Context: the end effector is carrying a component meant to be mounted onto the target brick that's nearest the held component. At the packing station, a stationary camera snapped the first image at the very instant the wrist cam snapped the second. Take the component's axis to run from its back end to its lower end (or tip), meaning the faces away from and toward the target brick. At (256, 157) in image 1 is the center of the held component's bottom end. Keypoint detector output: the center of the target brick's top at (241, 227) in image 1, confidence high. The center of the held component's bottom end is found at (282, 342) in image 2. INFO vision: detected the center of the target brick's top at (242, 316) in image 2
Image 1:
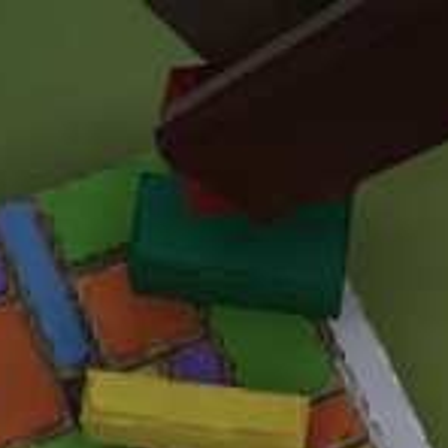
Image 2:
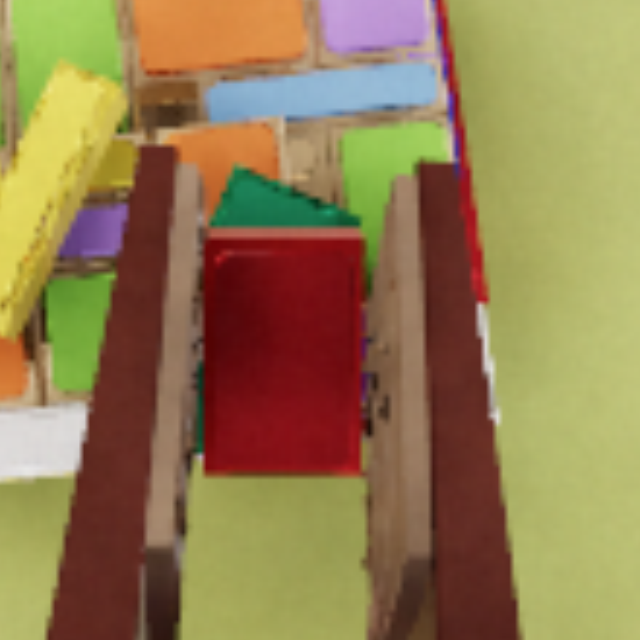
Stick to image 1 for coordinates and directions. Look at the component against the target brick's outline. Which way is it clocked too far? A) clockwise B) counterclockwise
B

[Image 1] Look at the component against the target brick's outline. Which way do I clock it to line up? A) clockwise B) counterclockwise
A

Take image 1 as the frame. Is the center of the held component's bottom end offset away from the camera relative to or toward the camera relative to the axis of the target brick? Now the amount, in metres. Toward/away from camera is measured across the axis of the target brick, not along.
away, 0.0052 m

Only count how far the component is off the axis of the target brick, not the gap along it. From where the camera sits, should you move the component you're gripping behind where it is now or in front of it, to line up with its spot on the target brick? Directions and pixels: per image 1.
In front

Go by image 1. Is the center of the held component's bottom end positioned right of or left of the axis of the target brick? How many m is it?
right, 0.0025 m

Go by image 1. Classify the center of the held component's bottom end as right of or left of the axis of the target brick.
right

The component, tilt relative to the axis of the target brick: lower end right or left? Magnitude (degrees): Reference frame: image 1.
left, 15°

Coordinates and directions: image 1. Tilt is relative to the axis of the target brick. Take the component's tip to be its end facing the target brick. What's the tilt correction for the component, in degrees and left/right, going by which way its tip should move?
15° right
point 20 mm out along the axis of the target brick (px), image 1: (238, 150)
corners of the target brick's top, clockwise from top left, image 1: (145, 170), (347, 197), (337, 283), (132, 257)
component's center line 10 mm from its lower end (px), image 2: (283, 360)
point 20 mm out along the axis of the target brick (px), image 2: (237, 294)
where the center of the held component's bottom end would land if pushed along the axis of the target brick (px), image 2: (281, 350)
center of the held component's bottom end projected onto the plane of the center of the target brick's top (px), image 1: (257, 194)

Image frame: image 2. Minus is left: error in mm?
4.4 mm

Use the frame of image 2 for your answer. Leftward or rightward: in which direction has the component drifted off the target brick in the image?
Rightward

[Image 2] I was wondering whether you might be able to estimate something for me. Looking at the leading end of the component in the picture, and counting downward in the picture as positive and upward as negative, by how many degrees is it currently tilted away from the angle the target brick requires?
-15°

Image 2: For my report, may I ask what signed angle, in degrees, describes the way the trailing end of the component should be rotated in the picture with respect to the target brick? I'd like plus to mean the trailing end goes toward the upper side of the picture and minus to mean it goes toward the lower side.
+15°
